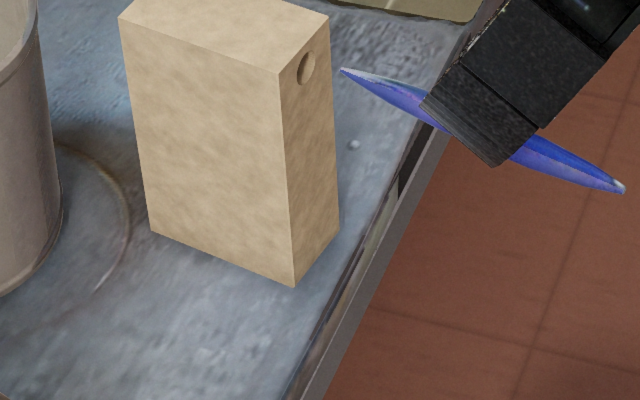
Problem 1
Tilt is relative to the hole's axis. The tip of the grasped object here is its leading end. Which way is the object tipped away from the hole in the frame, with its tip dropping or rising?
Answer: rising

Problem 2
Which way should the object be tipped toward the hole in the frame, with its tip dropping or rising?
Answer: dropping

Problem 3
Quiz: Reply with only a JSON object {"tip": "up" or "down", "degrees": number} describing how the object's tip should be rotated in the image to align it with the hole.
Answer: {"tip": "down", "degrees": 4}

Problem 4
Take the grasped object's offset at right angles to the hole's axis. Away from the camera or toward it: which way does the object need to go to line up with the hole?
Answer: away

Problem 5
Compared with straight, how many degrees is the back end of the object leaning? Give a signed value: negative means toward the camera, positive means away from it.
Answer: +7°

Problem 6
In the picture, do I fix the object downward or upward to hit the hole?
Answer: Fix it downward in the picture.
